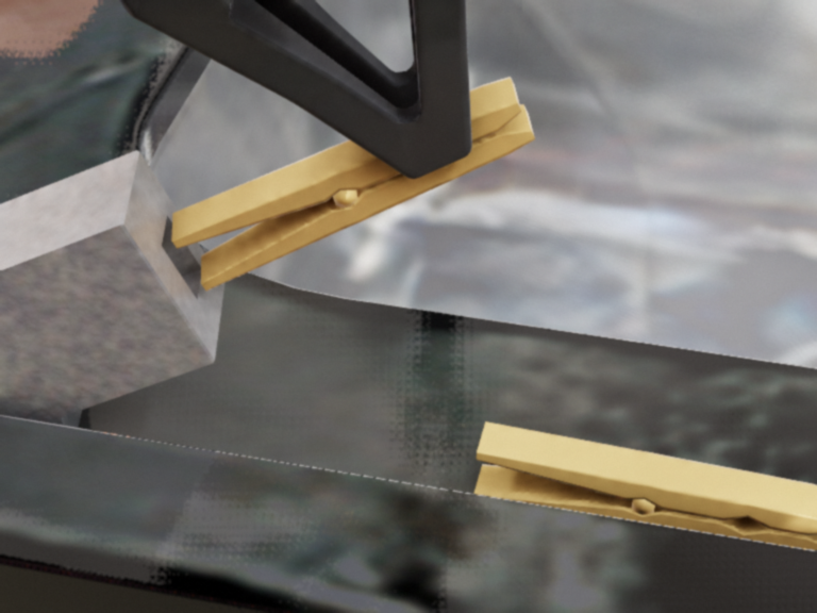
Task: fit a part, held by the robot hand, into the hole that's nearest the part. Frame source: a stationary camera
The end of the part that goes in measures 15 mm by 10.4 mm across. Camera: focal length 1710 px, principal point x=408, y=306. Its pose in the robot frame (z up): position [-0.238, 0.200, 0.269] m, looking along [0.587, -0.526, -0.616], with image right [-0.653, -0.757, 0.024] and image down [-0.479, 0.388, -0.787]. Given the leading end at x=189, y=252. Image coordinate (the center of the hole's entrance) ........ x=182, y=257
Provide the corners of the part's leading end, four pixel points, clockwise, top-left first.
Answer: x=172, y=213, x=206, y=263, x=205, y=291, x=171, y=240

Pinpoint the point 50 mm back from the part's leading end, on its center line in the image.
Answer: x=399, y=161

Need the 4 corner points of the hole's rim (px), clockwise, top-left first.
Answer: x=167, y=215, x=202, y=268, x=197, y=300, x=161, y=245

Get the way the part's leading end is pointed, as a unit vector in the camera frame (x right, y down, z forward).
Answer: [-0.91, 0.38, 0.19]

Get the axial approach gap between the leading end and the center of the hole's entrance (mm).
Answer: 1.8 mm

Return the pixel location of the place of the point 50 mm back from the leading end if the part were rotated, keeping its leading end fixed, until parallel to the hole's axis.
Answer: x=400, y=172

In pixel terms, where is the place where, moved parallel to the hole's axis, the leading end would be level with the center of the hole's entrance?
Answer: x=181, y=255

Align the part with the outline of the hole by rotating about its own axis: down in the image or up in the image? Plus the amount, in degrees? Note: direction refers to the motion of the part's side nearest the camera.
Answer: up, 1°

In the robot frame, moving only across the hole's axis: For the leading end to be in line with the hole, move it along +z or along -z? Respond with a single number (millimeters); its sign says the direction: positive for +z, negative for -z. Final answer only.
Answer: -0.3

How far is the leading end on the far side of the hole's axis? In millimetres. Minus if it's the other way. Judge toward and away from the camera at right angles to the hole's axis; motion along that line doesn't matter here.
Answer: 0.3

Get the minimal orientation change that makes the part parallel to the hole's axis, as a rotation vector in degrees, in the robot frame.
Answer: [-1, -2, -4]

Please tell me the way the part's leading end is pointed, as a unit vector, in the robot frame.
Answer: [0.52, 0.73, -0.44]

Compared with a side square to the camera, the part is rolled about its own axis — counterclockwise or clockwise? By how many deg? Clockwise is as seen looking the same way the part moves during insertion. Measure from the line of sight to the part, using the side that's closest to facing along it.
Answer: counterclockwise, 32°

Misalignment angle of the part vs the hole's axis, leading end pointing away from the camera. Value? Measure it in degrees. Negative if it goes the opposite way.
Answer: -4

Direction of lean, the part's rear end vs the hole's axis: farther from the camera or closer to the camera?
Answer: farther

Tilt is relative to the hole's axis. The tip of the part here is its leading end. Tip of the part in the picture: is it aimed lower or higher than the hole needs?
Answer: lower

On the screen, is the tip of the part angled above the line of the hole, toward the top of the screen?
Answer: No

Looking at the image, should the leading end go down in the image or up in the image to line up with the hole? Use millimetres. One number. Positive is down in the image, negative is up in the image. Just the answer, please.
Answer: 0.6

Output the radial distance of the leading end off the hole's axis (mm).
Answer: 0.7 mm
